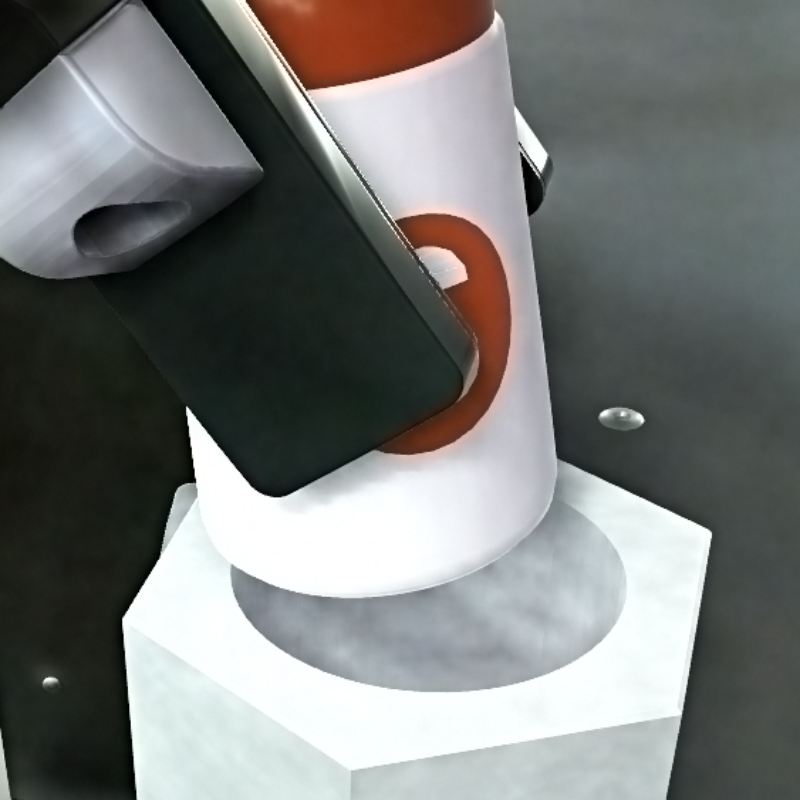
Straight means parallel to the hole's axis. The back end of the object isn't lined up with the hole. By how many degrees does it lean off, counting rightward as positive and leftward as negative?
-8°

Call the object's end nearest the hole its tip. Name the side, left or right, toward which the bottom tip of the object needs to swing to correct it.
left

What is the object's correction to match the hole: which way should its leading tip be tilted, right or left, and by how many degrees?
Left, 8 degrees

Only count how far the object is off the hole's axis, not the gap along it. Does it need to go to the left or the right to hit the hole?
right

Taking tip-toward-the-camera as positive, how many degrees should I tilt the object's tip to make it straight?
-2 degrees

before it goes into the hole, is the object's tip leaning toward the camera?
yes

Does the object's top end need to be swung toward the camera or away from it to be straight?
The top end needs to be swung toward the camera.
